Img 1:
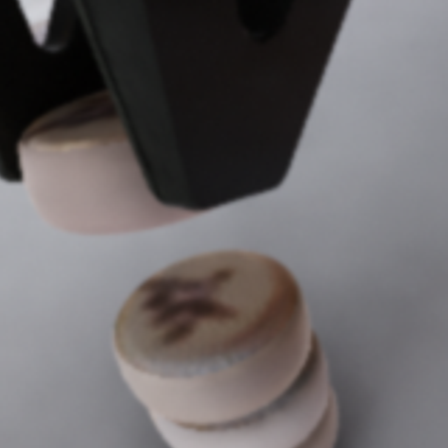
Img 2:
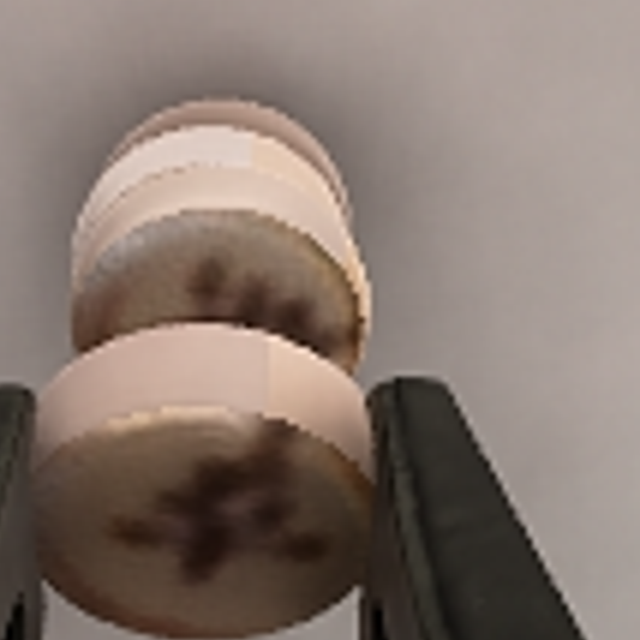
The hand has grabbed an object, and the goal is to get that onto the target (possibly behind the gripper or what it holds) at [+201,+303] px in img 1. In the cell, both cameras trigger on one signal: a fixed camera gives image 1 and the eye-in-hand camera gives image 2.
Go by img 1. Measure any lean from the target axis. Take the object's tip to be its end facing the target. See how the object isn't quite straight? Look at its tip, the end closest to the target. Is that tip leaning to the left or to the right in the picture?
Left
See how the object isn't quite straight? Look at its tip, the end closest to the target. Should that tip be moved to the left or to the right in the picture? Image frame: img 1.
Right
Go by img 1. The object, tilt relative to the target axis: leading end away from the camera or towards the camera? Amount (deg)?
Towards, 6°
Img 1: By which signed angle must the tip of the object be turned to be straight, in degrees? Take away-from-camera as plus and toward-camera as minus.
+6°
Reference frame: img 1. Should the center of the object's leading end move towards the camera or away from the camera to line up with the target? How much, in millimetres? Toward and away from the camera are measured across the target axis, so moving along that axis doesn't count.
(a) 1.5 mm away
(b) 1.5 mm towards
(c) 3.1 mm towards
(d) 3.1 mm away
a
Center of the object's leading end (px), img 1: (151, 187)
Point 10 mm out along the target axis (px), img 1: (179, 242)
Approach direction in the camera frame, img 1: [0.19, 0.72, 0.67]
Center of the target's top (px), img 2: (217, 337)
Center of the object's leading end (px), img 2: (203, 445)
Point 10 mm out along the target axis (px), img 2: (215, 399)
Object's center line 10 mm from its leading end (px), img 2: (200, 541)
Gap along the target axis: 18.9 mm
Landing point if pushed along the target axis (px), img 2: (210, 322)
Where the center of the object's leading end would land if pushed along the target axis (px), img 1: (197, 312)
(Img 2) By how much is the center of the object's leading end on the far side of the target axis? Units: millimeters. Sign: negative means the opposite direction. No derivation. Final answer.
-1.5
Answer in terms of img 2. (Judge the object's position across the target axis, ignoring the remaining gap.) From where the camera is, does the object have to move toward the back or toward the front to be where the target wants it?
back
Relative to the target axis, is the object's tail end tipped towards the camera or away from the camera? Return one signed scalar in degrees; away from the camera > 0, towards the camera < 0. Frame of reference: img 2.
8
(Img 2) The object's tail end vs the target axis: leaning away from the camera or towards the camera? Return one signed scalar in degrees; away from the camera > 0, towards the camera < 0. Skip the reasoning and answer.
8
